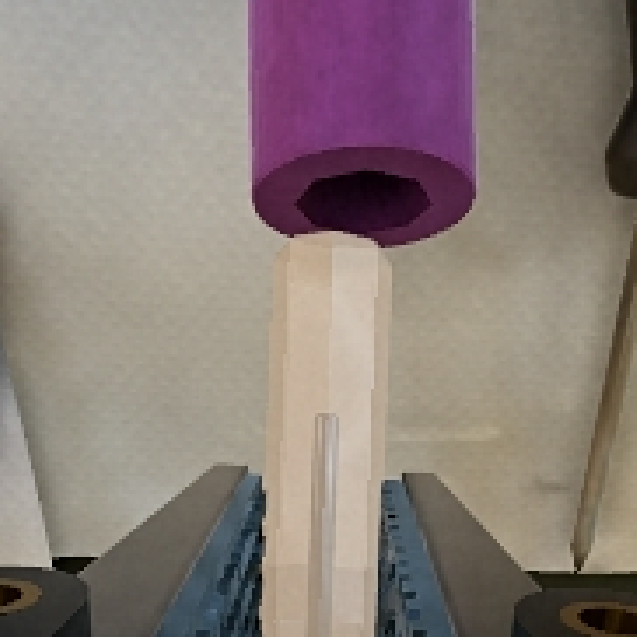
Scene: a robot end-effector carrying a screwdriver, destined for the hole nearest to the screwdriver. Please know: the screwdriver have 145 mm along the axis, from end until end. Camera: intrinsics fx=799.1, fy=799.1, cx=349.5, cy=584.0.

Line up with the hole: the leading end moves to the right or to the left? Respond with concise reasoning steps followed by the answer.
Leading end at [333, 252], hole at [363, 204]
Gap along the axis ≈ 5.2 mm
Pushed straight in, it lands at [332, 213]
Its miss has a component of 31.2 px to the left
Scale that way ≈ 7.51 px/mm
Offset = 31.2 / 7.51 = 4.2 mm
Final answer: right

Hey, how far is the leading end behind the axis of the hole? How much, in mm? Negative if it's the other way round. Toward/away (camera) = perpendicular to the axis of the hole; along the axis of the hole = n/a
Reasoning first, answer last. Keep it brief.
Leading end at [333, 252], hole at [363, 204]
Gap along the axis ≈ 5.2 mm
Pushed straight in, it lands at [332, 213]
Its miss has a component of 7.9 px away from the viewer
Scale that way ≈ 3.44 px/mm
Offset = 7.9 / 3.44 = 2.3 mm
Final answer: 2.3

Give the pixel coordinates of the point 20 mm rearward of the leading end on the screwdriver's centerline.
[327, 400]

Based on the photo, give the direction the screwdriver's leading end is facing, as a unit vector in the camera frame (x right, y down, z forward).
[0.04, -1.00, 0.01]

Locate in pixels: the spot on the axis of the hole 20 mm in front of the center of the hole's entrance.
[366, 357]

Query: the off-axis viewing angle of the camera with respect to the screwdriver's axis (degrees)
67

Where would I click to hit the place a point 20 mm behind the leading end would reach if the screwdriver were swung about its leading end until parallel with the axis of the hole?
[336, 400]

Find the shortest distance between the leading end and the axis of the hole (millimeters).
4.7
